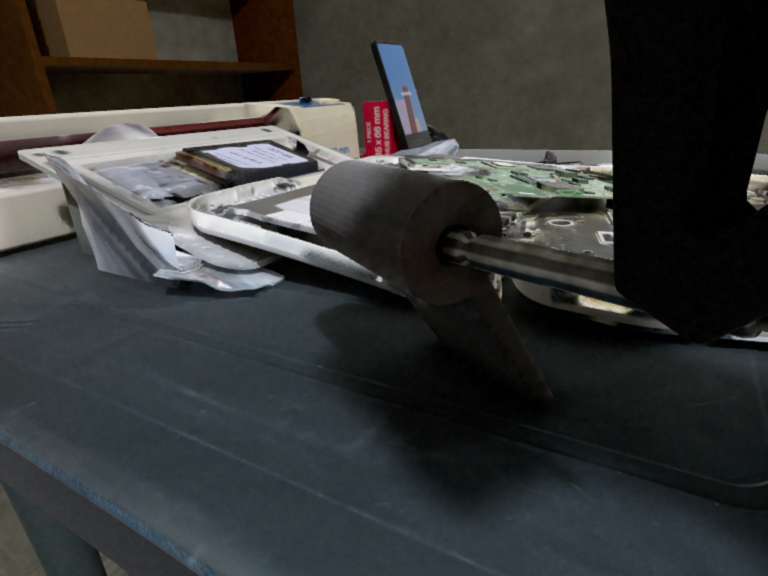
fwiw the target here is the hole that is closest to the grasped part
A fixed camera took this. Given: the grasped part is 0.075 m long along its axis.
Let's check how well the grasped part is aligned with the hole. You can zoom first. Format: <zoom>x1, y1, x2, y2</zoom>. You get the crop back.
<zoom>390, 180, 560, 350</zoom>
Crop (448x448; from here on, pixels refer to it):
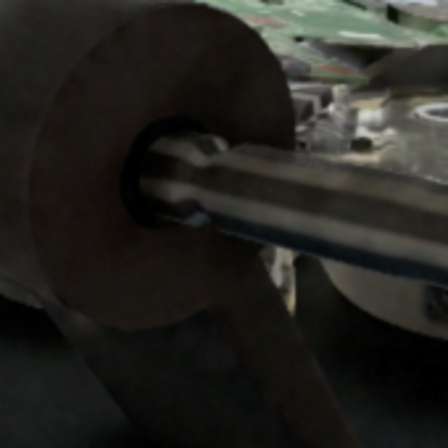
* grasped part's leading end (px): [166, 172]
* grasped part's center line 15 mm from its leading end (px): [292, 201]
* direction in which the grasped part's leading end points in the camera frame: [-0.55, -0.22, 0.81]
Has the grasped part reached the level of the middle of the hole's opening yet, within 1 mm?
yes
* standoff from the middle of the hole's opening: 0.4 mm
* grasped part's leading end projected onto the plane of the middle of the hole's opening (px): [163, 171]
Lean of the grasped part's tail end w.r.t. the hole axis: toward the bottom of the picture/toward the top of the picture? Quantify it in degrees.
6 deg up
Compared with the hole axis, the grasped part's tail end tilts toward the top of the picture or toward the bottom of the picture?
up
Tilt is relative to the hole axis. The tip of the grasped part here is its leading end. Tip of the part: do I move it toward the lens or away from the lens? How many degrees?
Away from the lens, 2°
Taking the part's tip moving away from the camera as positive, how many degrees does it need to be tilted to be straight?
2°
